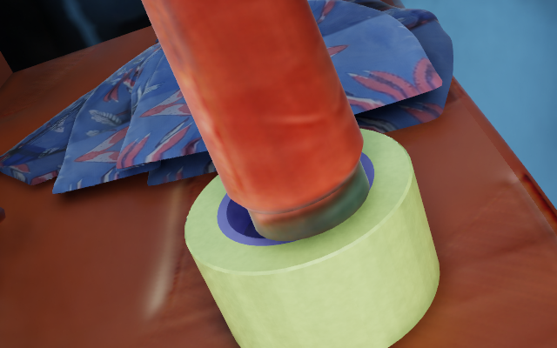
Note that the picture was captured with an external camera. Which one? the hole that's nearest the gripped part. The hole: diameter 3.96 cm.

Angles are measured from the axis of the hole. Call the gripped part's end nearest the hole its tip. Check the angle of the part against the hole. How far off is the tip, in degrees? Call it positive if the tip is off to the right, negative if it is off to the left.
+2°

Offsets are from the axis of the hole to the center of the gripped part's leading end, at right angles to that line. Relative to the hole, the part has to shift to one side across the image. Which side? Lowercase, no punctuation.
left

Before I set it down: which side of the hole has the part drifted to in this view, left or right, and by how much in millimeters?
Right, 3 millimeters

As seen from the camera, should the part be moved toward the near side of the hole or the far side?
far

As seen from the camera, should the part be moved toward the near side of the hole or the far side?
far

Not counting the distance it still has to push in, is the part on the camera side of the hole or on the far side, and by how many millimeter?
On the camera side, 11 mm.

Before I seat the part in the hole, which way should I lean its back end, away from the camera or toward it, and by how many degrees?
Toward the camera, by 3 degrees.

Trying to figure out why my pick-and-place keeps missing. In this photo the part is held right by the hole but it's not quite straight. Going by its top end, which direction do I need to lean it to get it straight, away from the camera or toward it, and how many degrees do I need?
Toward the camera, 3°

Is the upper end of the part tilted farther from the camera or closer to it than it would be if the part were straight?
farther
